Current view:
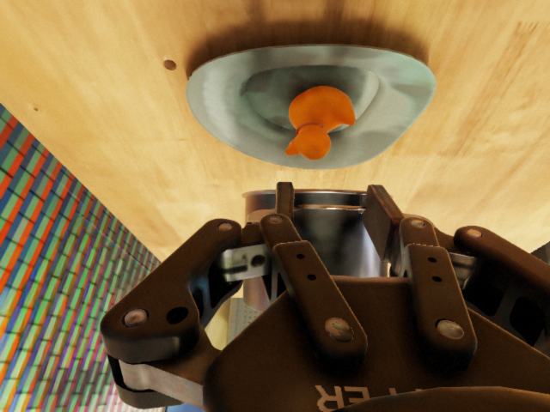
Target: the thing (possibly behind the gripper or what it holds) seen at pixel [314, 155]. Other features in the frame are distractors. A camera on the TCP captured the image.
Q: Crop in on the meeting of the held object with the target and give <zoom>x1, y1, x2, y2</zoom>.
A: <zoom>230, 60, 500, 330</zoom>
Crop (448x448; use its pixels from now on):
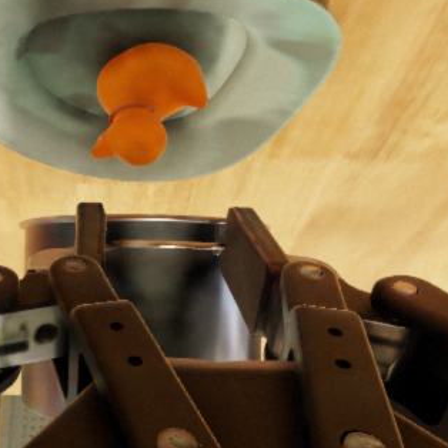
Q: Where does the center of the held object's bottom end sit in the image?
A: (141, 225)
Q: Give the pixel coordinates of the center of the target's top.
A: (139, 158)
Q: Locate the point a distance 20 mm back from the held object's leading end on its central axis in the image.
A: (140, 276)
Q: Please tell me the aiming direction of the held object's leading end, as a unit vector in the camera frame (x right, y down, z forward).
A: [0.02, -1.00, 0.05]
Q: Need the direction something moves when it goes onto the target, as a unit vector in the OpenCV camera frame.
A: [0.04, -0.87, 0.48]
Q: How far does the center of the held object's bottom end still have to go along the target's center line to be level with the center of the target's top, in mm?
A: 32.5 mm
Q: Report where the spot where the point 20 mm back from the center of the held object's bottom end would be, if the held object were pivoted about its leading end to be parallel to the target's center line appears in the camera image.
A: (142, 271)
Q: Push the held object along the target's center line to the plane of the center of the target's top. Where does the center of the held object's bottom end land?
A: (139, 159)
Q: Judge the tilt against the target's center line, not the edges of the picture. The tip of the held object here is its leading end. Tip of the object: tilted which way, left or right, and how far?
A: 2° to the right
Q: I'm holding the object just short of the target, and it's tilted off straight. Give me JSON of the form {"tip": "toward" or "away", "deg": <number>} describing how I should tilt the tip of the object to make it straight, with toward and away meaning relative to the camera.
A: {"tip": "away", "deg": 26}
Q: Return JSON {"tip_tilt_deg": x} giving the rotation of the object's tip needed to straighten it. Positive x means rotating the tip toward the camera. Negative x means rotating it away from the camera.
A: {"tip_tilt_deg": -26}
